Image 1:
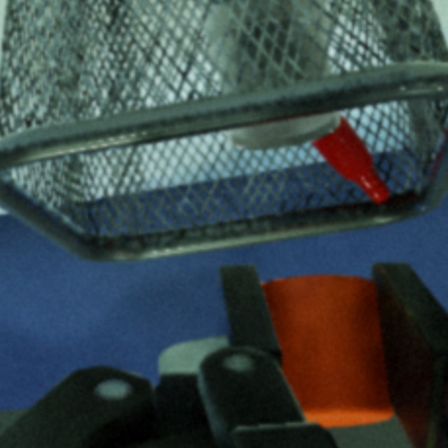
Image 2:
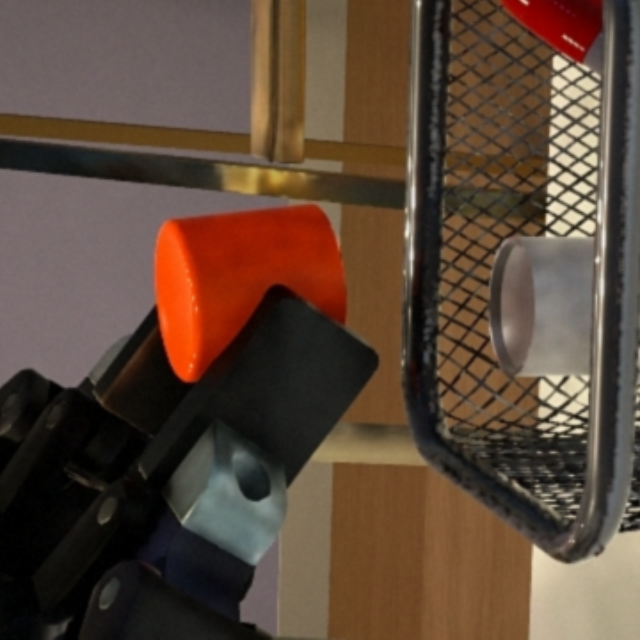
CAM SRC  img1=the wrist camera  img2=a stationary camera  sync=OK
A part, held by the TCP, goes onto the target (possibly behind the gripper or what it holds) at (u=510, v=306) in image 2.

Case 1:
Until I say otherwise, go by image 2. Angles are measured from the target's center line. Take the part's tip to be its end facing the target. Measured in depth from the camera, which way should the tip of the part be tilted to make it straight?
Toward the camera
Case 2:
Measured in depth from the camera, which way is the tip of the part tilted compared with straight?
Away from the camera
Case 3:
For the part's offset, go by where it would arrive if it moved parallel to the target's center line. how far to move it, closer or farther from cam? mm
farther, 0.6 mm
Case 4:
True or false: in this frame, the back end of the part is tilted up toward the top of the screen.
False
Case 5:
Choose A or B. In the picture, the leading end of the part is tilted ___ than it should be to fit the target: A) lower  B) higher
B
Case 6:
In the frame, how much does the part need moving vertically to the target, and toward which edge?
3.8 mm, toward the bottom edge
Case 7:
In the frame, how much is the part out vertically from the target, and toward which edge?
3.8 mm, toward the top edge
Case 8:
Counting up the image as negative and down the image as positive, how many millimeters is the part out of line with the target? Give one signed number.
-3.8 mm
